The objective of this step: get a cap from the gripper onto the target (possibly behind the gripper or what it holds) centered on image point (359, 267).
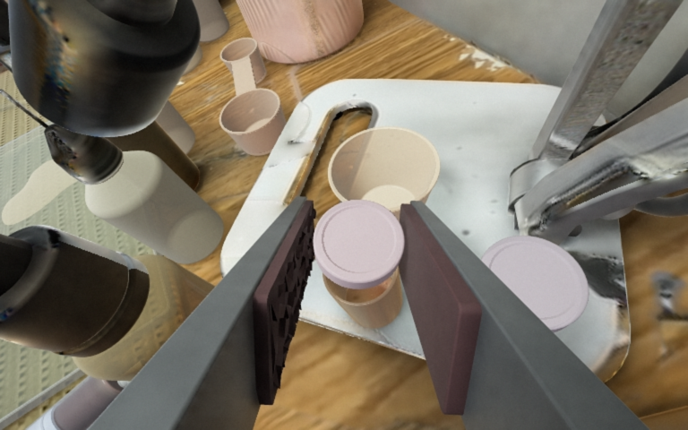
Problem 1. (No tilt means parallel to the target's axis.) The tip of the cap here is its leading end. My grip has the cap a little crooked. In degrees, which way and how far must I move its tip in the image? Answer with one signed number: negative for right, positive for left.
-10°
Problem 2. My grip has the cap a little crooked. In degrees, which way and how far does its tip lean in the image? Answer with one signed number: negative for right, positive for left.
10°
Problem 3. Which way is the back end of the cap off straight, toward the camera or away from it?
Toward the camera, by 6°.
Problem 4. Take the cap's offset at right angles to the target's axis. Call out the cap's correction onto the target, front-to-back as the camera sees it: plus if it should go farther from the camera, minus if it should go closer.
-4 mm
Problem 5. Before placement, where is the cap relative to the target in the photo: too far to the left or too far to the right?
It's too far to the right.
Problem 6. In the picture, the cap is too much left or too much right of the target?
Too much right
